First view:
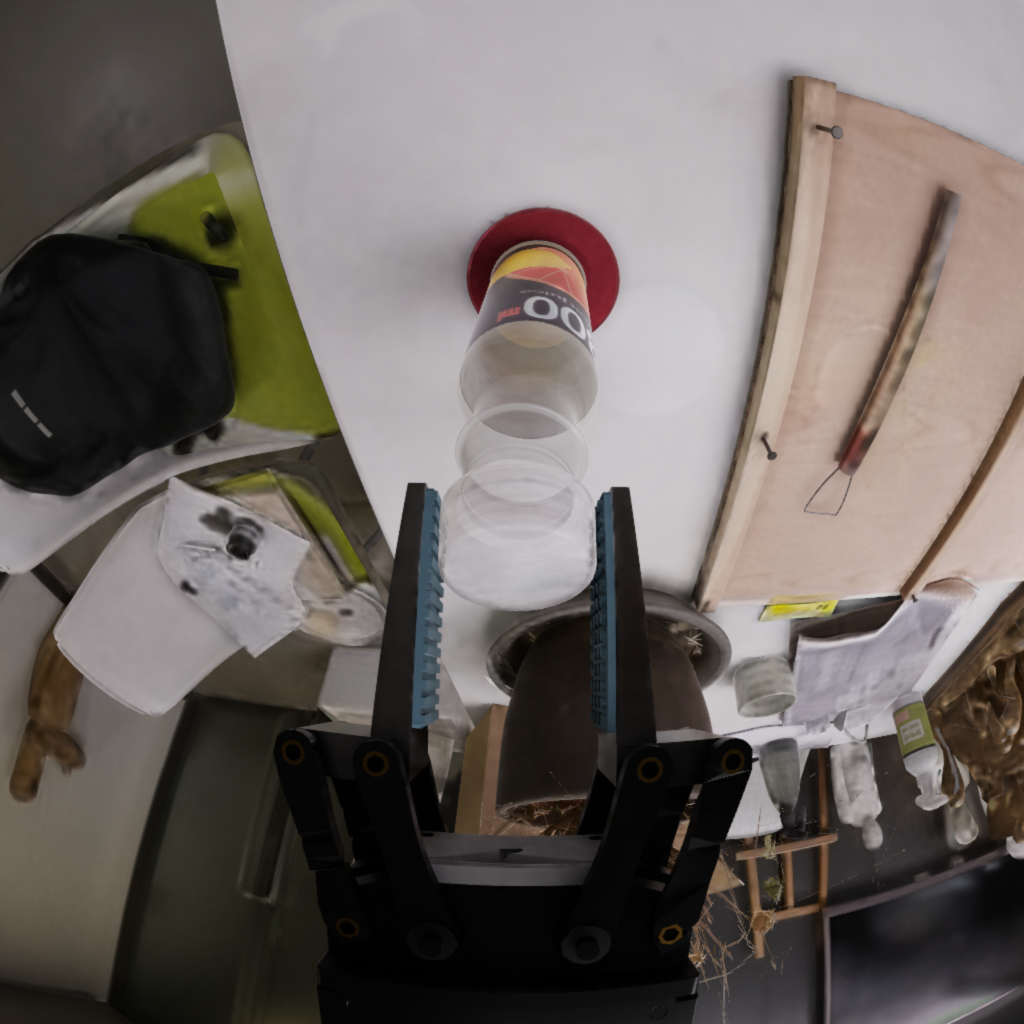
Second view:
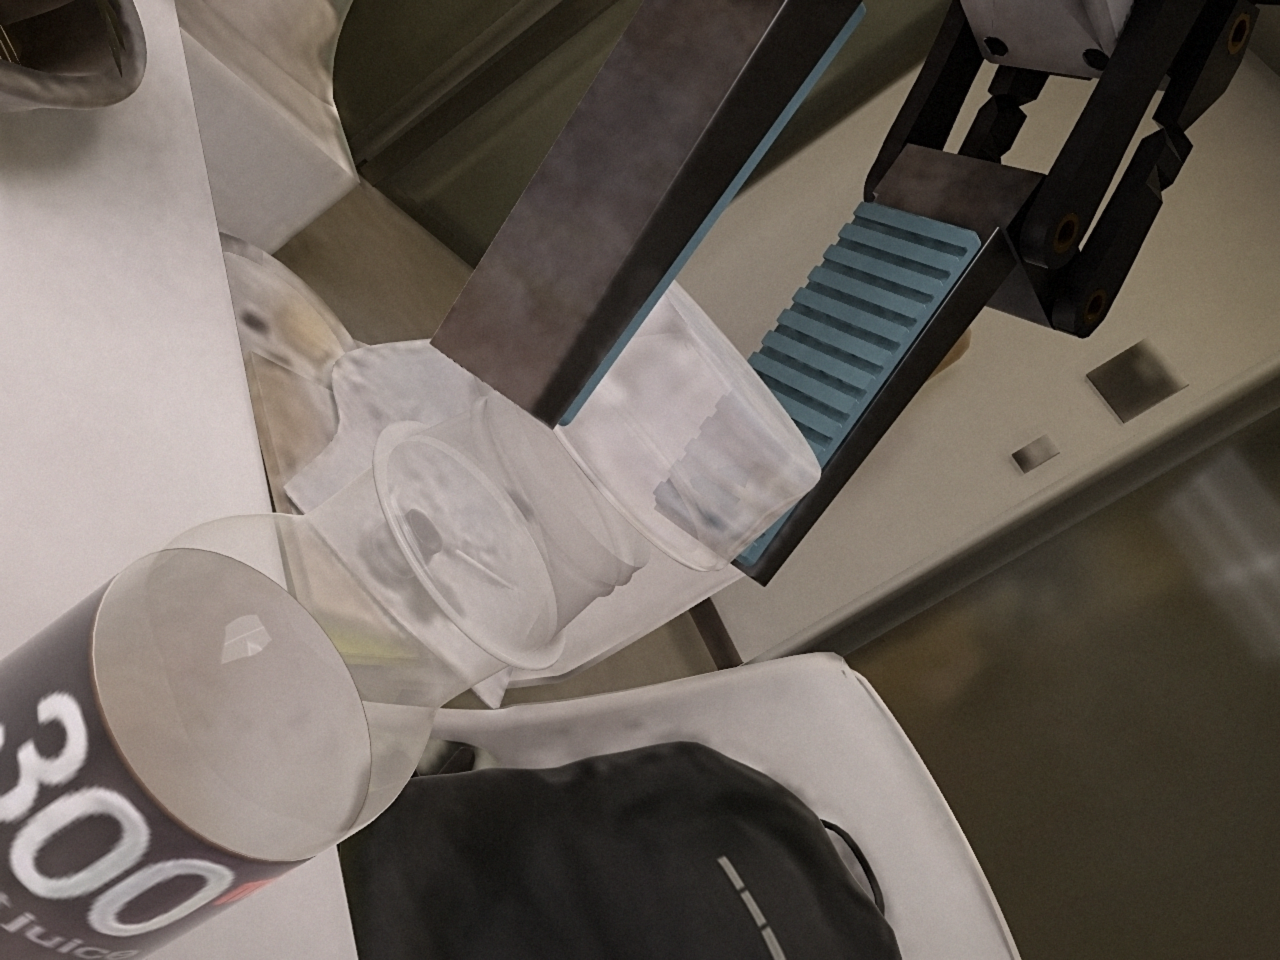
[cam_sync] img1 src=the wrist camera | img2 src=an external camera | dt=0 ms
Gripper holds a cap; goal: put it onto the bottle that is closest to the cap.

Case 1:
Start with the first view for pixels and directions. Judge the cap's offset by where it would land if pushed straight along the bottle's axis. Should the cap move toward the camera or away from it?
away
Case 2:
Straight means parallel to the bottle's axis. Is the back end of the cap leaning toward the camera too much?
No
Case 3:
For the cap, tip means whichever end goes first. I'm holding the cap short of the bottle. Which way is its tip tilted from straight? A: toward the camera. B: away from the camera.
A
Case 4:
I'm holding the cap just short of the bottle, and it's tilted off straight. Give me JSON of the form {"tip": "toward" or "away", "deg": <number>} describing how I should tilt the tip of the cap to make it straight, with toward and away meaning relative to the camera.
{"tip": "away", "deg": 4}
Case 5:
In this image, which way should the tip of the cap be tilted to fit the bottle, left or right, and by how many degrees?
Right, 4 degrees
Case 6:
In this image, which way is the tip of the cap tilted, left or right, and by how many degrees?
Left, 4 degrees
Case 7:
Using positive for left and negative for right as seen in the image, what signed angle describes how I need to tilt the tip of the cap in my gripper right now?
-4°
